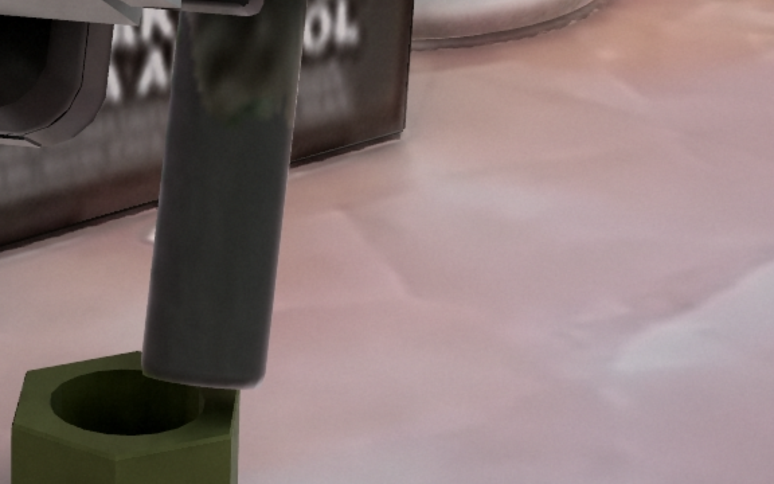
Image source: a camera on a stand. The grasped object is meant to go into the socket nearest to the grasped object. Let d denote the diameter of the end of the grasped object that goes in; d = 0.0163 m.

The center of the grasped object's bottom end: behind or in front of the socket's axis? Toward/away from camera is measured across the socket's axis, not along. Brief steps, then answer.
Bottom at [202, 380], socket at [127, 401]
Gap along the axis ≈ 4.8 mm
Pushed straight in, it lands at [201, 413]
Its miss has a component of 10.6 px toward the viewer
Scale that way ≈ 3.27 px/mm
Offset = 10.6 / 3.27 = 3.2 mm
Answer: In front
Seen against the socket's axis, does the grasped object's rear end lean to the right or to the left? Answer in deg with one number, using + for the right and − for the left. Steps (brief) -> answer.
Bottom at [202, 380]
30 mm back along its center line: [228, 151]
If it were straight, that would be at [206, 167]
The difference has a component of 22.1 px to the right
At about 7.77 px/mm, that's 22.1 / 7.77 = 2.8 mm
Its rear end leans asin(2.8 / 30) = 5° that way, so its bottom points to the left
Answer: 5
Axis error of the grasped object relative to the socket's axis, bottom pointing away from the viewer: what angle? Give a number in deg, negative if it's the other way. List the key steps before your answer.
If it were straight, the grasped object would be seen about 65° from end-on
It's seen about 84° from end-on
Its rear end leans 84 - 65 = 19° away from the viewer, so its bottom points toward the viewer
Answer: -19
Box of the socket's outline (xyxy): [49, 369, 204, 435]
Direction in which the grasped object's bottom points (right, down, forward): [-0.11, 0.99, 0.06]
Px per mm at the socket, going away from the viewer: 3.3
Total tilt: 19°
